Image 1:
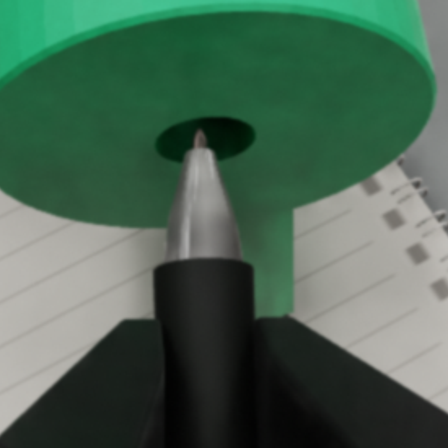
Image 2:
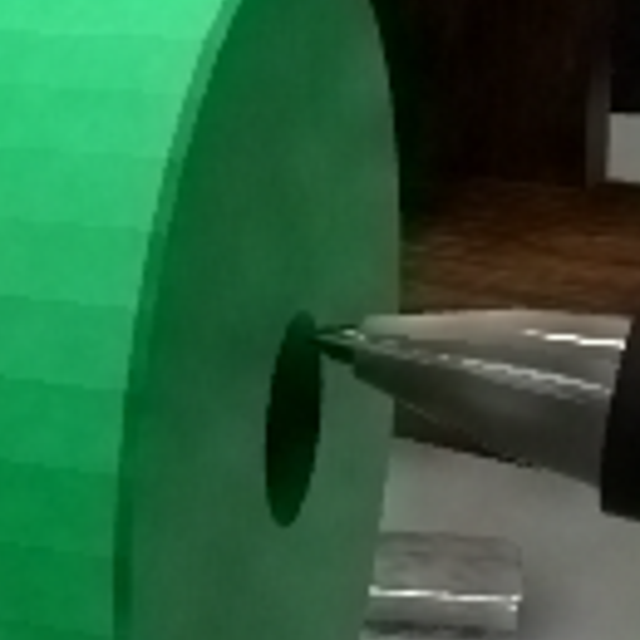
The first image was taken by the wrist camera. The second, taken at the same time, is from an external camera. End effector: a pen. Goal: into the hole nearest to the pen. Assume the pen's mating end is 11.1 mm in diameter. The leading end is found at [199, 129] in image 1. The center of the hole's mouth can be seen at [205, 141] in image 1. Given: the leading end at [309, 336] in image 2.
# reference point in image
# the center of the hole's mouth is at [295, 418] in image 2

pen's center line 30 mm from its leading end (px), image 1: [206, 391]
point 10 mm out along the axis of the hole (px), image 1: [214, 217]
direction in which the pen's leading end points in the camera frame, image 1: [-0.03, -0.95, 0.31]
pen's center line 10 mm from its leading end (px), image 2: [491, 376]
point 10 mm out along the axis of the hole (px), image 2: [476, 440]
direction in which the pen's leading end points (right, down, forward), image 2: [-0.87, -0.17, 0.46]
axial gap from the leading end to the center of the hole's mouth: 1 mm
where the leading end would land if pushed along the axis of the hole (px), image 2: [290, 334]
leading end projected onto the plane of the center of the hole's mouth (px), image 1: [198, 121]
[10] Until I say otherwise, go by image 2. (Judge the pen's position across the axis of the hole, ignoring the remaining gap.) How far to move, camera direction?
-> 3 mm away from the camera.
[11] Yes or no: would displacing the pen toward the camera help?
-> No
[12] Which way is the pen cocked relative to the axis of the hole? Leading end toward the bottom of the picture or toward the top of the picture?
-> up
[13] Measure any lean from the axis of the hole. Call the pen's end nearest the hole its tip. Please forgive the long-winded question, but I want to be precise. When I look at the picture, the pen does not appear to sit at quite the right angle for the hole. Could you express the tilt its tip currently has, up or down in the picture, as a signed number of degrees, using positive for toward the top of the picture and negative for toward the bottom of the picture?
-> +6.4°
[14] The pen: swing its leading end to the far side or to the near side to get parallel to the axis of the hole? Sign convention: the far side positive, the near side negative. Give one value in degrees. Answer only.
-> -2.3
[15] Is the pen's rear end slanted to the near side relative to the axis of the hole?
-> yes
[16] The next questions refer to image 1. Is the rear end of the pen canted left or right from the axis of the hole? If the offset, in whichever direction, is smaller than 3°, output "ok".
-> left
